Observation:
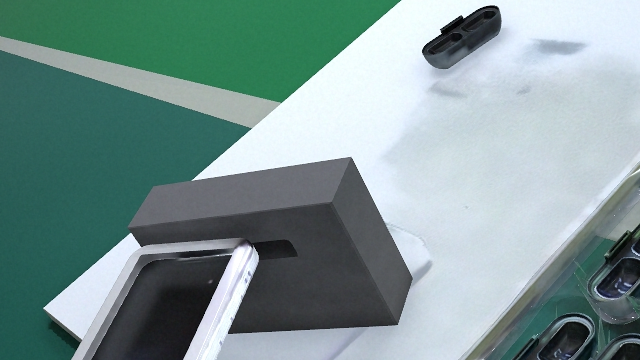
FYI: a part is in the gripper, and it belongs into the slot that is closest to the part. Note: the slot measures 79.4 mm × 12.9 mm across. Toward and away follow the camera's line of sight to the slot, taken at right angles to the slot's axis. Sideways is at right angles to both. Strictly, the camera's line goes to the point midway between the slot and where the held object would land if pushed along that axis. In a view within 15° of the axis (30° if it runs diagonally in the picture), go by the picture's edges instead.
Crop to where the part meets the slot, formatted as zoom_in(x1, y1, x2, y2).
zoom_in(100, 70, 390, 360)
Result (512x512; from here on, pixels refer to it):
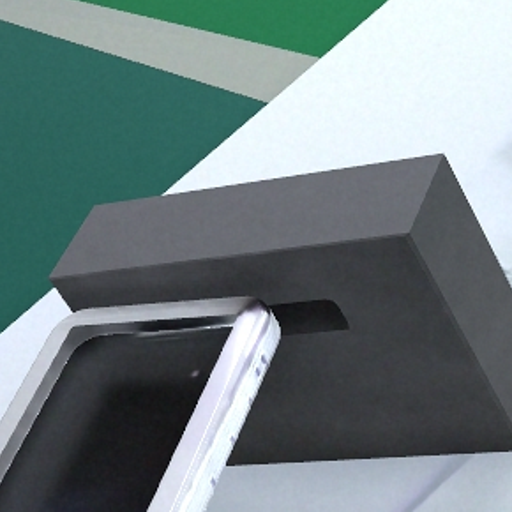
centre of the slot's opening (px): (232, 325)
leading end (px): (173, 313)
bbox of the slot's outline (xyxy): [119, 298, 351, 349]
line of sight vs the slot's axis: 52 degrees
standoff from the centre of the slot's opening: 3 mm
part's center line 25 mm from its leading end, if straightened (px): (140, 372)
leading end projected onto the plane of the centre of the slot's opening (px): (177, 307)

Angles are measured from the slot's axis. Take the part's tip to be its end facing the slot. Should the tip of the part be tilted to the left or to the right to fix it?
The tip should be tilted to the right.

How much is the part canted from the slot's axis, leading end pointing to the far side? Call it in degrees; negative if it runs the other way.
0

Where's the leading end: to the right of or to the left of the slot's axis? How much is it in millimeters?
17 mm left

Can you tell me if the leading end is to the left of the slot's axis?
yes

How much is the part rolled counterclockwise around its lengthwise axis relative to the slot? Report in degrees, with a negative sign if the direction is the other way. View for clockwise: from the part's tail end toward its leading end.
-3

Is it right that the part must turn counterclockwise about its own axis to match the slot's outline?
yes
